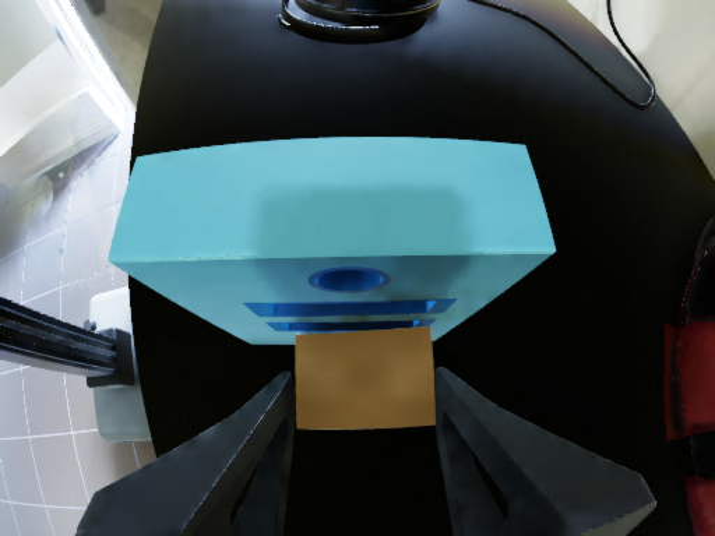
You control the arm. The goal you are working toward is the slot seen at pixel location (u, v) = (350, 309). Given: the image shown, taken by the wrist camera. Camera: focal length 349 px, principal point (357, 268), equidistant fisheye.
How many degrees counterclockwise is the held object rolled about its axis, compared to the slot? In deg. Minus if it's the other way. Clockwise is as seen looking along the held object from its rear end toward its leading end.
9

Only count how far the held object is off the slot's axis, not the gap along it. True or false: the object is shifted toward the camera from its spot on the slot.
False

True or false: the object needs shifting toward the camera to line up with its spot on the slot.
True

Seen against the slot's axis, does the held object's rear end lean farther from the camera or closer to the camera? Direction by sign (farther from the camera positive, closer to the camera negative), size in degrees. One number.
1

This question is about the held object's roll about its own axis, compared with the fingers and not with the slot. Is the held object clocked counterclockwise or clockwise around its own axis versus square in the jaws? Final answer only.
Counterclockwise

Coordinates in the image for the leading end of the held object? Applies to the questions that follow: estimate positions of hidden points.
(363, 333)

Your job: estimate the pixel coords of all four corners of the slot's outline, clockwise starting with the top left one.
(263, 304), (437, 300), (426, 312), (274, 315)

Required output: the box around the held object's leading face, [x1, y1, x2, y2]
[294, 325, 430, 339]

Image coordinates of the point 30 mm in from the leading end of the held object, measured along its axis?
(366, 416)

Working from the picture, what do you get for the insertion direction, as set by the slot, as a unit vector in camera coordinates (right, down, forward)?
[-0.02, -0.94, 0.35]

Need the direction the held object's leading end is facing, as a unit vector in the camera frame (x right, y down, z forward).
[-0.04, -0.94, 0.34]

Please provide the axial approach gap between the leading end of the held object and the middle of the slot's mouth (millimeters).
3.9 mm

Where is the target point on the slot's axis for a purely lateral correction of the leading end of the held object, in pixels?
(350, 321)

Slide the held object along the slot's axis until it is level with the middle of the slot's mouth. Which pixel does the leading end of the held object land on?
(363, 323)

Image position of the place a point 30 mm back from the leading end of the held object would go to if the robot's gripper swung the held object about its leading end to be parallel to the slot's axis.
(365, 416)
